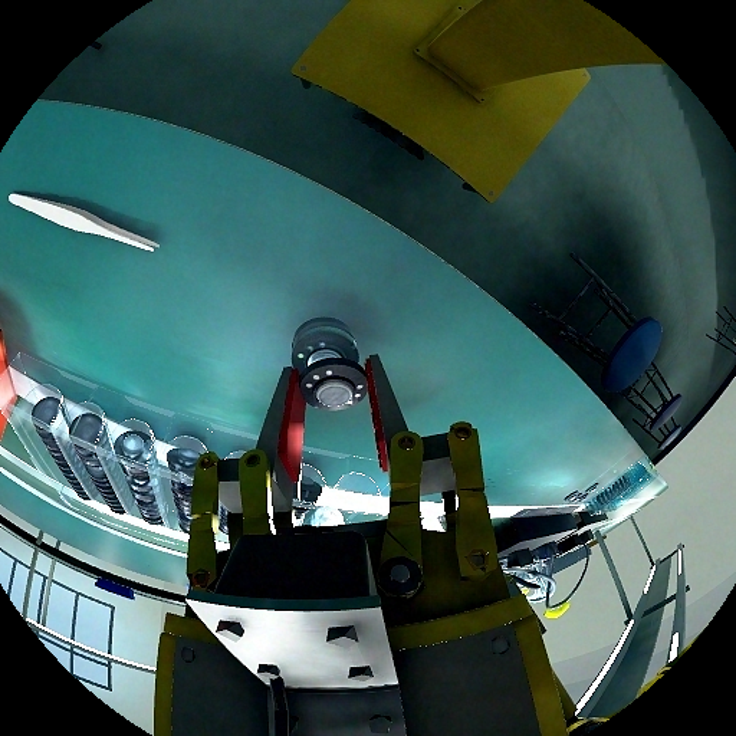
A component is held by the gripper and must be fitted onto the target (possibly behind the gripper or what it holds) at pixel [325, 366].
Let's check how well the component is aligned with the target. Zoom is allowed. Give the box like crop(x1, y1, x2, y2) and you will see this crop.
crop(280, 330, 430, 480)
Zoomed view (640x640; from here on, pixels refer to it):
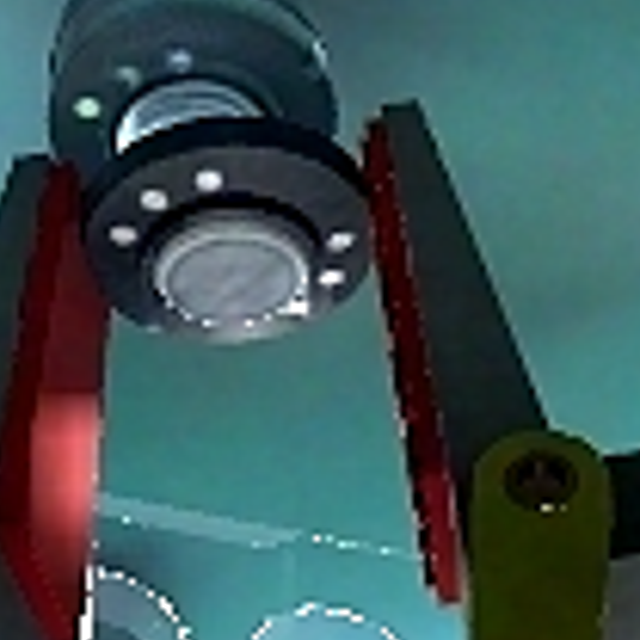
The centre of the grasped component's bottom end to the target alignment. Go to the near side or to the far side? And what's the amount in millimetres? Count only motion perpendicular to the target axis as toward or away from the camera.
7.7 mm to the near side
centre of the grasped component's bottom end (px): (228, 220)
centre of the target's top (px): (193, 151)
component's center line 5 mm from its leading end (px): (230, 251)
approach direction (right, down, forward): [-0.13, -0.63, 0.76]
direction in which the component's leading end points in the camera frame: [-0.13, -0.70, 0.70]
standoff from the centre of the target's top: 4.2 mm
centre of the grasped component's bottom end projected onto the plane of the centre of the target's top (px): (226, 198)
